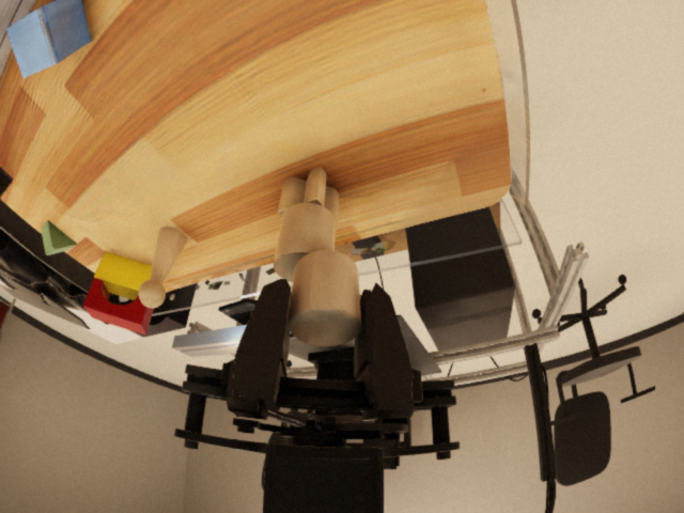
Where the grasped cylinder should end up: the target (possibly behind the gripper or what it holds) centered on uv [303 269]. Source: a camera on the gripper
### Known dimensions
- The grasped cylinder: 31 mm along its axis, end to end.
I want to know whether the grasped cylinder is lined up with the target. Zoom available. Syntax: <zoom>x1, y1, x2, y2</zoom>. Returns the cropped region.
<zoom>210, 200, 410, 400</zoom>
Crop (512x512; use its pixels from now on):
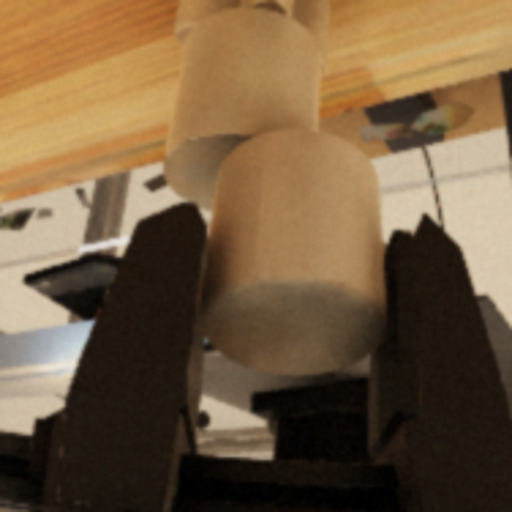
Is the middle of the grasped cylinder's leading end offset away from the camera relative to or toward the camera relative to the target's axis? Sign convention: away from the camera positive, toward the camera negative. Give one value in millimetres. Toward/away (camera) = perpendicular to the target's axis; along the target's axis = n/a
-5.3
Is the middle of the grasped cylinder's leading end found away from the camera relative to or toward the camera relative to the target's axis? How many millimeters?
Toward, 5.3 mm
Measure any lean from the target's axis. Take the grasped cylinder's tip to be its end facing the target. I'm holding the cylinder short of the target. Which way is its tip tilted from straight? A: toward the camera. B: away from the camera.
B
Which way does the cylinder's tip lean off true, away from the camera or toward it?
Away
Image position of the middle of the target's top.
[238, 179]
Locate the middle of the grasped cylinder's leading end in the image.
[298, 185]
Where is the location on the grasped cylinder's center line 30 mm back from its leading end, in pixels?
[292, 329]
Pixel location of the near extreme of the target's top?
[240, 133]
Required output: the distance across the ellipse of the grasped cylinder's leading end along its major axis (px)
162 px
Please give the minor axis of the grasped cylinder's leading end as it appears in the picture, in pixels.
111 px
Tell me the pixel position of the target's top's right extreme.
[316, 185]
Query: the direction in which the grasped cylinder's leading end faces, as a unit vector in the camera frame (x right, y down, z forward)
[0.00, -0.70, 0.72]
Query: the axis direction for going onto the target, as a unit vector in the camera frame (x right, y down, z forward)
[0.02, -0.82, 0.58]
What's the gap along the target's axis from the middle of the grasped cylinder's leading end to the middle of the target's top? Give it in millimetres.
3.6 mm
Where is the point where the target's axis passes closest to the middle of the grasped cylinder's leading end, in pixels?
[237, 195]
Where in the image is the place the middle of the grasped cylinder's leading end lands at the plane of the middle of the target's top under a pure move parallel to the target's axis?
[299, 168]
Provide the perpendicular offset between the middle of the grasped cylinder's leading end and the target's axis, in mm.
12.0 mm
